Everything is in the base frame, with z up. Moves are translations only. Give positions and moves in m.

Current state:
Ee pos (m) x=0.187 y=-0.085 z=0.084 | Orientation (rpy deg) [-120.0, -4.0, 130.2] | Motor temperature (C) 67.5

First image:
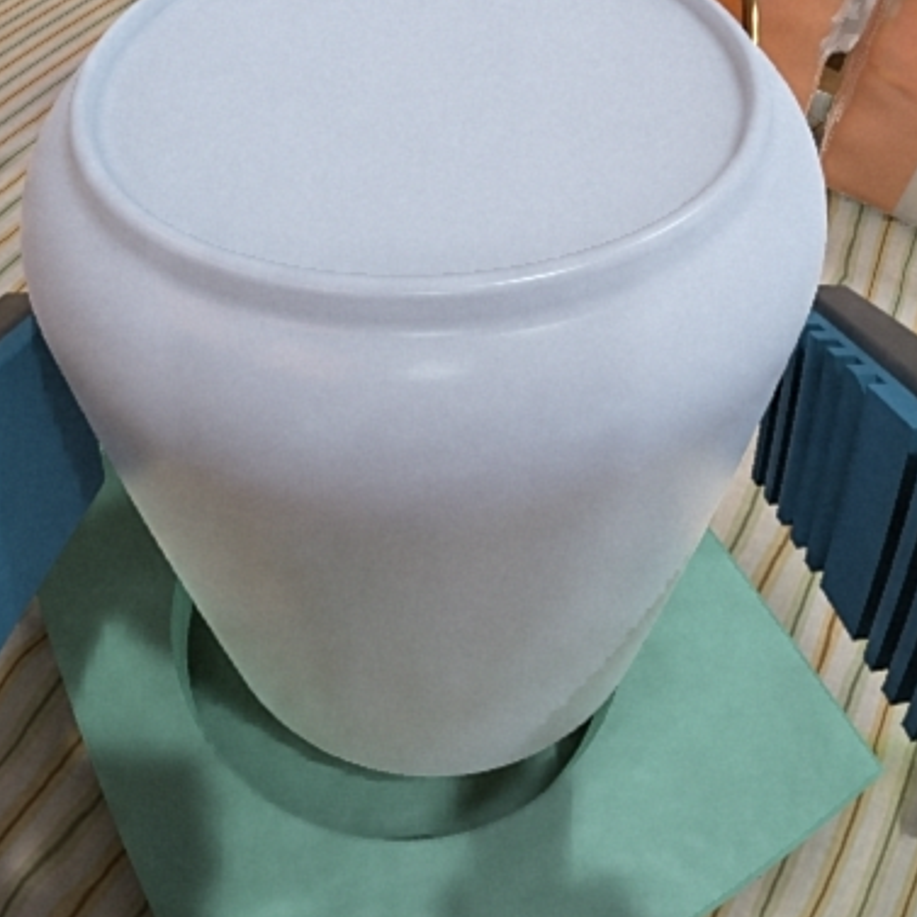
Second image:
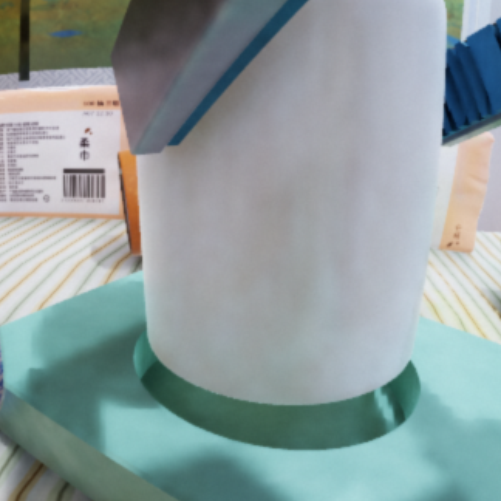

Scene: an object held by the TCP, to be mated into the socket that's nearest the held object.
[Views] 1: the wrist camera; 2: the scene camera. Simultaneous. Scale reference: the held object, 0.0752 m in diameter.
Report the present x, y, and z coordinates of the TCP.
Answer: x=0.187 y=-0.085 z=0.084
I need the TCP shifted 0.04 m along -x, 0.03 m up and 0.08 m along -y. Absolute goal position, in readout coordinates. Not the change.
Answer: x=0.147 y=-0.165 z=0.114
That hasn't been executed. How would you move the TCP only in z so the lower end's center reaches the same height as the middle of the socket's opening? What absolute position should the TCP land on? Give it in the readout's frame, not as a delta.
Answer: x=0.187 y=-0.085 z=0.080
